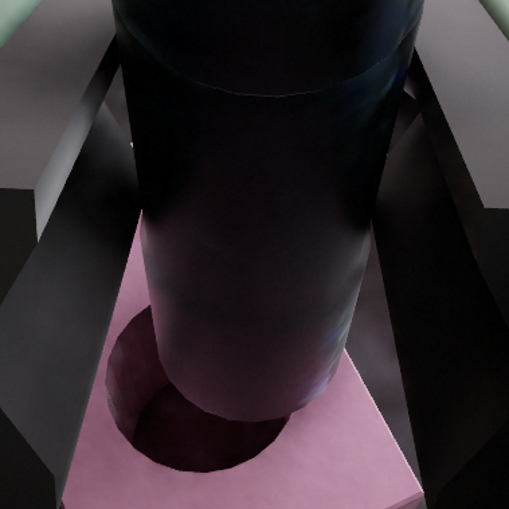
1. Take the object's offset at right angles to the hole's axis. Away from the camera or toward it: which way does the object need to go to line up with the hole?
toward
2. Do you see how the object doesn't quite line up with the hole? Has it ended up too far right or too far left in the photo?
It's ended up too far right.
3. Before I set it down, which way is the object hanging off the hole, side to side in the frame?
Right
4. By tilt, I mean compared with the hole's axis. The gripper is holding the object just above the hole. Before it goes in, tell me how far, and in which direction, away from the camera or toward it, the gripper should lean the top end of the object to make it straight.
2.1 degrees, toward the camera
